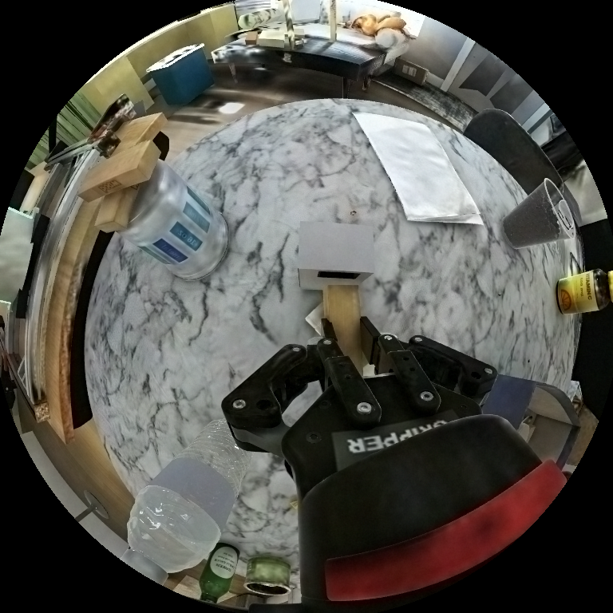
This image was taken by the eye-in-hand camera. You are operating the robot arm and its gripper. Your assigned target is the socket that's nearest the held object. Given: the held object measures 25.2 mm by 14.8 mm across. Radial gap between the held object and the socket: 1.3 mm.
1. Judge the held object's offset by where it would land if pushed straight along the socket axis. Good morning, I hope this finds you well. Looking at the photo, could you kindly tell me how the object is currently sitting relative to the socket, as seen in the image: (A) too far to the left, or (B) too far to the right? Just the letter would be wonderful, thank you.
B

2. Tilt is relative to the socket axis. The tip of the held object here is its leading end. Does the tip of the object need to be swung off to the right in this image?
Yes.

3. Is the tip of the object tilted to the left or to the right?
The tip is tilted to the left.

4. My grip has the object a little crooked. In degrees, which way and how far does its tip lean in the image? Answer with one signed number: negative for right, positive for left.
5°
